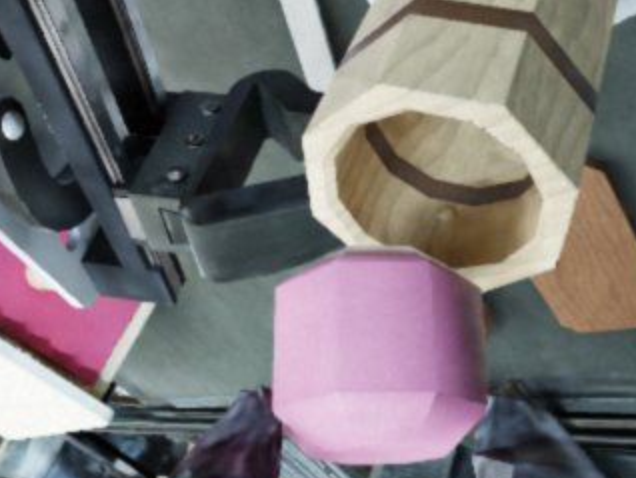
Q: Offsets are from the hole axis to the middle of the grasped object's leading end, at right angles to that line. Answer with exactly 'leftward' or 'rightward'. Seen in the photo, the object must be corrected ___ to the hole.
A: rightward
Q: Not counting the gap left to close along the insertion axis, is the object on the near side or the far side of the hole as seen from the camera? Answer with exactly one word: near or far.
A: near
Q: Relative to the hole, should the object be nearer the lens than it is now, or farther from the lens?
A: Farther
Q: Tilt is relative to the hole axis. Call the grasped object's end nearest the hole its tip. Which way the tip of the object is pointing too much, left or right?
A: It points too much to the left.
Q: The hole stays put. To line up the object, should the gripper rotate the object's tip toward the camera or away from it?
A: Rotate the tip 10° away from the camera.
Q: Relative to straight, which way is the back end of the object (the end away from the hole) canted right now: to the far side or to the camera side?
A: Far side
